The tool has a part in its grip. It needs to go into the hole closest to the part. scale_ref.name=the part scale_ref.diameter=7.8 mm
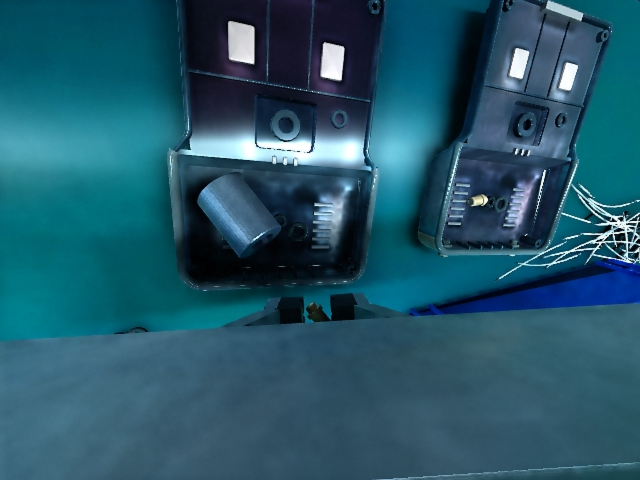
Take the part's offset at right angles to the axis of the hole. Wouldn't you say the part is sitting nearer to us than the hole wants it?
No
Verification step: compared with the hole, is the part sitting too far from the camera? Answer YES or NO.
YES
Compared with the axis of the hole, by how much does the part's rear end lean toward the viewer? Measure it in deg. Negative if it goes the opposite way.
-2
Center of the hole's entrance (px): (261, 242)
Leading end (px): (309, 305)
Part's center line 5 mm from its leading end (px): (316, 313)
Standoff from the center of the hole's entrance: 34.2 mm
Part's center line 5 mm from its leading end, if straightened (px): (316, 314)
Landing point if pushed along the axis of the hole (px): (261, 245)
